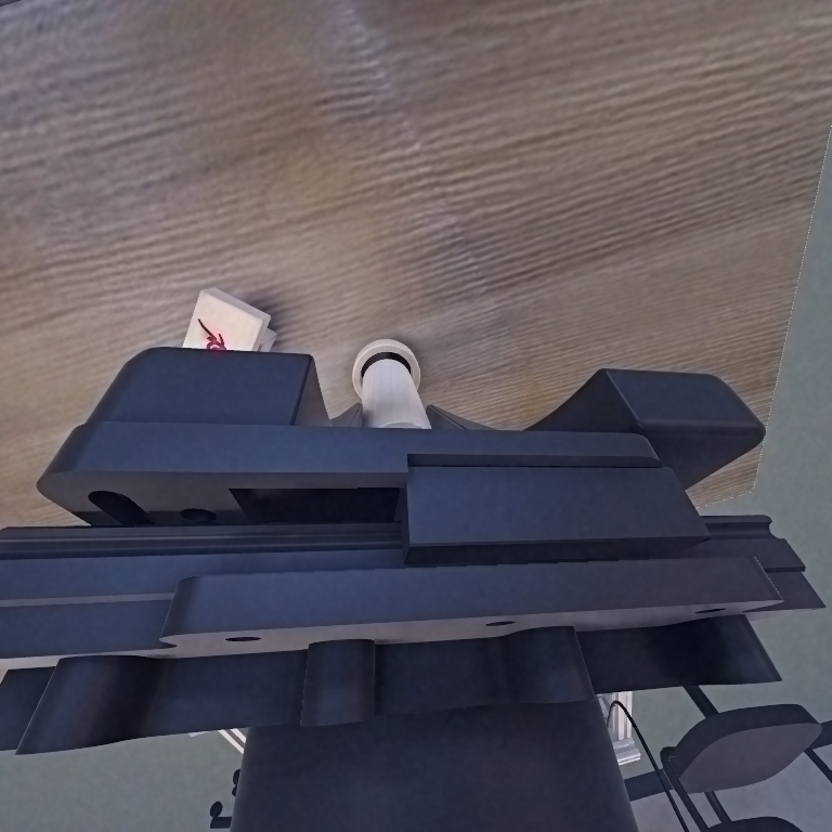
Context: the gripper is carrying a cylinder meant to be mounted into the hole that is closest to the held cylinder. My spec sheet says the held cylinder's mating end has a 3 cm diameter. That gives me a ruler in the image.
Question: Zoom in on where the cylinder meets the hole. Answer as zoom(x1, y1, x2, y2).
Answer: zoom(300, 330, 440, 470)
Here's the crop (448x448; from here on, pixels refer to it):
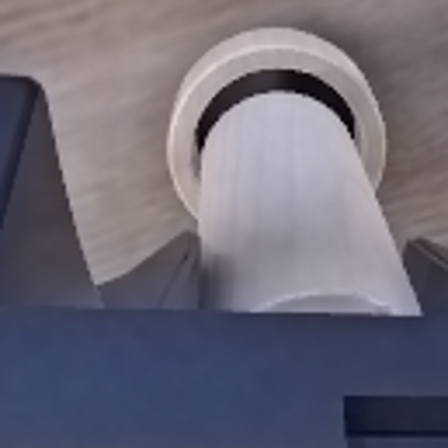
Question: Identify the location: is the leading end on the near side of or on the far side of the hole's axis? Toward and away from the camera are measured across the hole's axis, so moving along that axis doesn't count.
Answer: Far side
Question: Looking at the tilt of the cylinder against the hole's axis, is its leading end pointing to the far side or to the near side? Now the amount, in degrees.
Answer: Far side, 1 degree
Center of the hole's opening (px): (278, 153)
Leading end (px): (280, 168)
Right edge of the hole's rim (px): (364, 143)
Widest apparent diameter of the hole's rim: 175 px
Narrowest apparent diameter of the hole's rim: 164 px
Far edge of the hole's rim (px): (288, 233)
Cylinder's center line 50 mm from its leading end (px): (296, 270)
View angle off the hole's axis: 18 degrees
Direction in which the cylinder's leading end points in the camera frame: [-0.13, -0.40, 0.91]
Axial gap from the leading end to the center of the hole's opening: 2 mm
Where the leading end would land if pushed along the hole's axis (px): (279, 165)
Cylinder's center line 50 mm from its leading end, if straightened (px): (293, 276)
